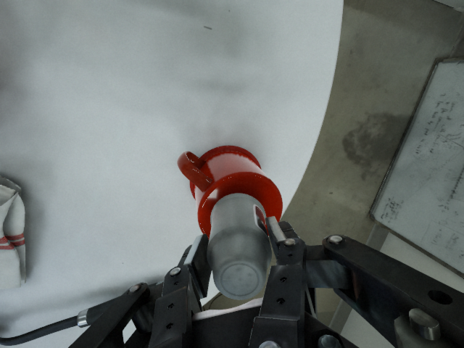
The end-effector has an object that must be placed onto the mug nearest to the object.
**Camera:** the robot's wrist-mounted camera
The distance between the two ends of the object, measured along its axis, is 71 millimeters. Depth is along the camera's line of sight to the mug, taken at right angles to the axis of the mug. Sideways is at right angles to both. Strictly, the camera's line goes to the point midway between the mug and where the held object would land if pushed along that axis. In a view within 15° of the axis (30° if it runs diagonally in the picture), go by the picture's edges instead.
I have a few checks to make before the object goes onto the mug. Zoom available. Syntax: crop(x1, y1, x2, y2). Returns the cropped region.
crop(150, 90, 370, 310)
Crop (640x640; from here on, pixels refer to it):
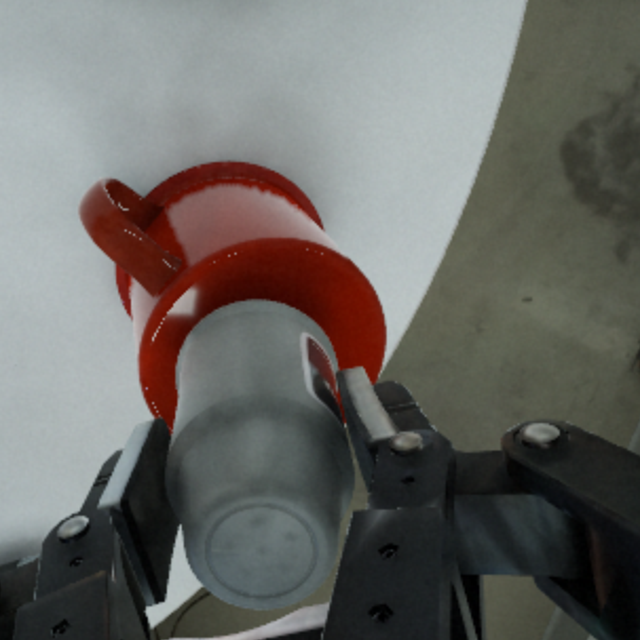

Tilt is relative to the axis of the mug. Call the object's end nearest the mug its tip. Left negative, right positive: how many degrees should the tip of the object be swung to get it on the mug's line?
-9°

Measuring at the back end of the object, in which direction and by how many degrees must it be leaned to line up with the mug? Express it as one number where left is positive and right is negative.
-9°

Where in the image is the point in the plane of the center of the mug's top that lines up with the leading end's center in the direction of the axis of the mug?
[249, 353]

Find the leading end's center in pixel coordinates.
[257, 373]

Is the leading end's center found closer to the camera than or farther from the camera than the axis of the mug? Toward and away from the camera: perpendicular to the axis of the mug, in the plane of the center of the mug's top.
Closer

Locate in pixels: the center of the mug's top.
[268, 364]

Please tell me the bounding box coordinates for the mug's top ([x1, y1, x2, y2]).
[142, 247, 385, 466]

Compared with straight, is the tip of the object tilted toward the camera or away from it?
The tip is tilted 12° away from the camera.

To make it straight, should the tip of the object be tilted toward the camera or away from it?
The tip should be tilted 12° toward the camera.

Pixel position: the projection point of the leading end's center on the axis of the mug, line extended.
[277, 384]

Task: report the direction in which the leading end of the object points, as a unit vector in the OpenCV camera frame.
[0.03, -0.24, 0.97]

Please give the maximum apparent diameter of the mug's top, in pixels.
251

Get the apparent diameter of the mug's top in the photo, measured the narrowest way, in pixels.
209

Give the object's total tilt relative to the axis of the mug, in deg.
15
